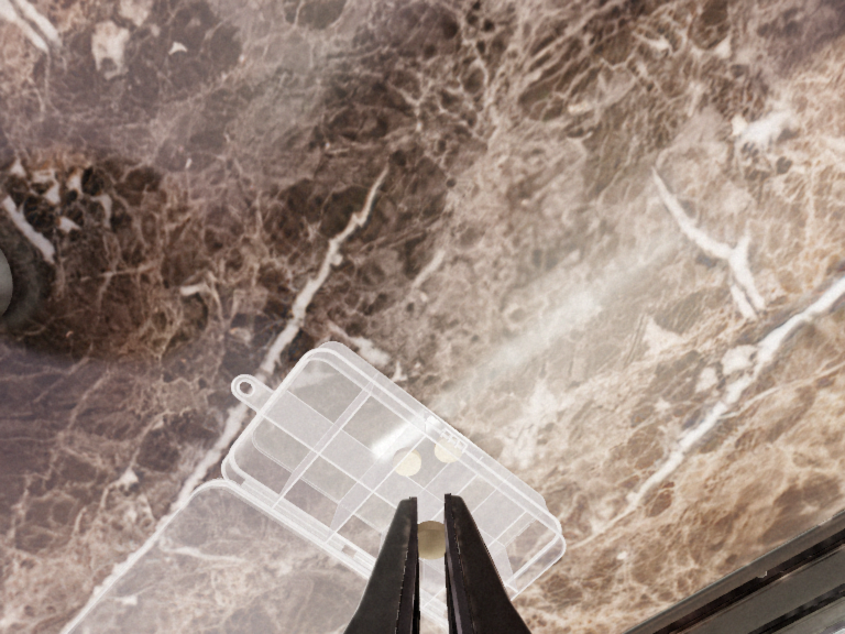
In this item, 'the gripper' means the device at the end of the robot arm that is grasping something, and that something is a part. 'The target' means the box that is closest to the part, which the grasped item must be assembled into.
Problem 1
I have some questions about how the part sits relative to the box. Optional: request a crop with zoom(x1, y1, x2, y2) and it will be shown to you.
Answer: zoom(320, 370, 520, 570)
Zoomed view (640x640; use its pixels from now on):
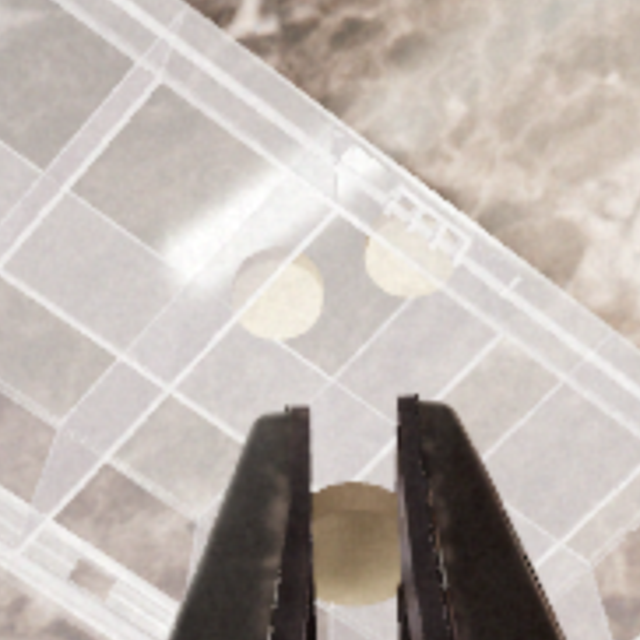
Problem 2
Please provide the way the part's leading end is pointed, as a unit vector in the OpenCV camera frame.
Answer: [0.00, -0.29, 0.96]
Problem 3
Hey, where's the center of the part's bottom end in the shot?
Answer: [353, 514]
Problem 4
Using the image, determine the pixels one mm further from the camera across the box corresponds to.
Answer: 7.4
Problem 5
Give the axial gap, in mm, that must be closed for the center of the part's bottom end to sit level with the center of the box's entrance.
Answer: 19.7 mm
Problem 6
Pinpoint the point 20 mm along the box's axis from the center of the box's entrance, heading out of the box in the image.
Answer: [337, 517]
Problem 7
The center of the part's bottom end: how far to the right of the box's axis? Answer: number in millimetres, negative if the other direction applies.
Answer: 1.5
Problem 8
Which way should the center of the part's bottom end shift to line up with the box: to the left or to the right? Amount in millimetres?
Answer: Left, 1.5 mm
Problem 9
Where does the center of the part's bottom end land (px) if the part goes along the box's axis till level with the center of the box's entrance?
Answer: [348, 361]
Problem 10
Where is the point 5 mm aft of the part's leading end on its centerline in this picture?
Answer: [354, 567]
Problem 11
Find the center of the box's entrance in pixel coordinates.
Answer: [335, 361]
